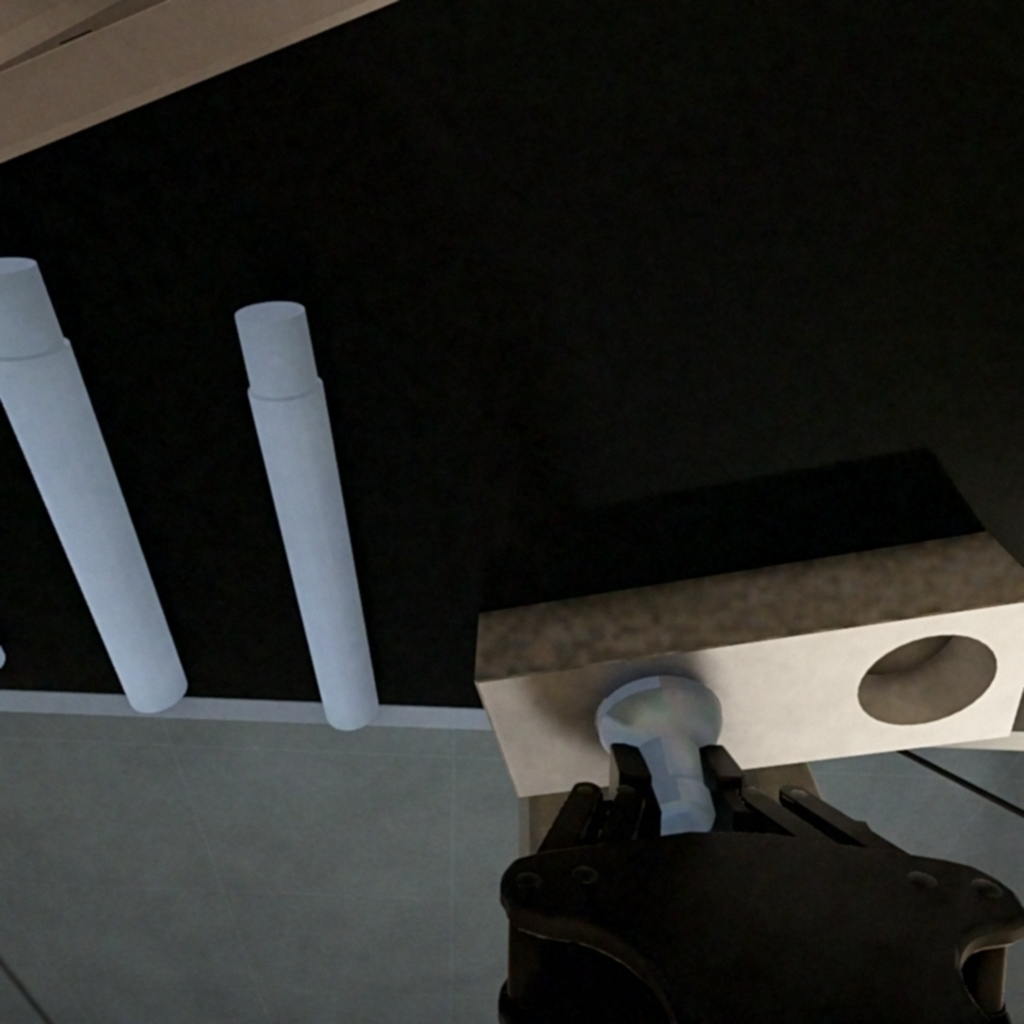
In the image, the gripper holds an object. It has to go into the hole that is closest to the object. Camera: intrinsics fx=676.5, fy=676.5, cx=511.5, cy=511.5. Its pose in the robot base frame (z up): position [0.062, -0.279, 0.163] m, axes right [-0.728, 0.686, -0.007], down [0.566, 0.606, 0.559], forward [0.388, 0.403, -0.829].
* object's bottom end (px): (658, 718)
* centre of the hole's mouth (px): (657, 718)
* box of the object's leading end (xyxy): [598, 675, 719, 756]
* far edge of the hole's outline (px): (666, 757)
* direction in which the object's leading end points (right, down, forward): [0.01, -0.55, 0.83]
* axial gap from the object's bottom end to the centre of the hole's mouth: 3 mm
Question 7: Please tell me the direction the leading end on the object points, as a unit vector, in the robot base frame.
[0.01, 0.00, -1.00]
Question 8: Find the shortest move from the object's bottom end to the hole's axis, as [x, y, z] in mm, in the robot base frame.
[2.0, 3.2, 0.0]
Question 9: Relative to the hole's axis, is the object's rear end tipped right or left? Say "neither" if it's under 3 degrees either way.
neither
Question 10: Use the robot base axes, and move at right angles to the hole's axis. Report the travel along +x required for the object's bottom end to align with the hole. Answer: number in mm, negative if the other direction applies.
2
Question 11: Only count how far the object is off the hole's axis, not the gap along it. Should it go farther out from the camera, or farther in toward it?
Farther out from the camera, 4 mm.
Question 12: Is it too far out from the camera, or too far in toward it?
Too far in toward the camera, 4 mm.
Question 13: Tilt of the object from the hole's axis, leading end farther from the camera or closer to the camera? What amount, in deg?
0 degrees
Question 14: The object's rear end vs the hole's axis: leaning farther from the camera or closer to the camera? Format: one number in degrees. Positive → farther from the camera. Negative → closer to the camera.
0
